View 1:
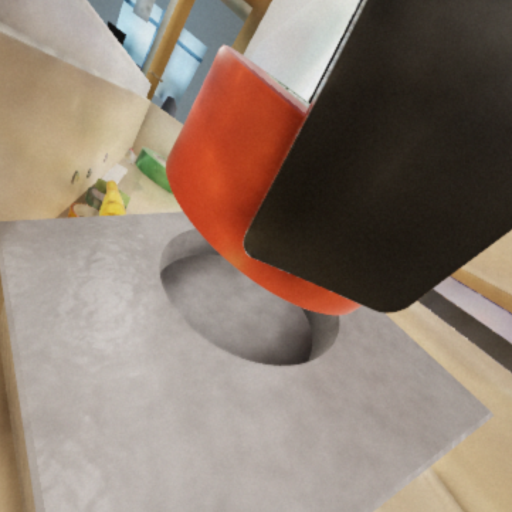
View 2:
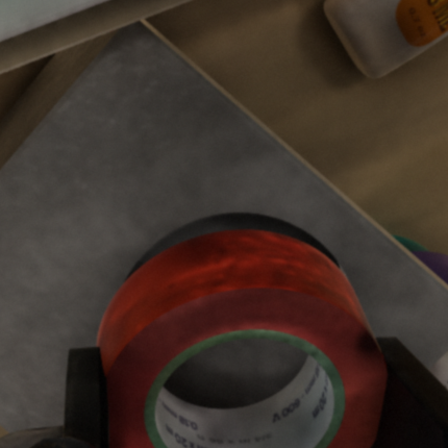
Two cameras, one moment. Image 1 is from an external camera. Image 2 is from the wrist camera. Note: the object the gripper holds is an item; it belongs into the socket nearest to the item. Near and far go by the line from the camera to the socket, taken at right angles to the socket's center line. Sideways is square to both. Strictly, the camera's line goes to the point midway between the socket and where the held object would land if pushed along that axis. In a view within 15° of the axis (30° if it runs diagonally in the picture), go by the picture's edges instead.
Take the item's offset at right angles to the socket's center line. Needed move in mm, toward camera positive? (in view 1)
-3 mm
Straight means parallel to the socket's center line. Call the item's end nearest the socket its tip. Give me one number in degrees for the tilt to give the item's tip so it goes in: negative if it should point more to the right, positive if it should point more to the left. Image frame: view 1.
-12°
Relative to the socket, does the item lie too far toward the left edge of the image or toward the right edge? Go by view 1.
It lies too far toward the left edge.
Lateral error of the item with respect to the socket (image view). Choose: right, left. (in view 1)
Left
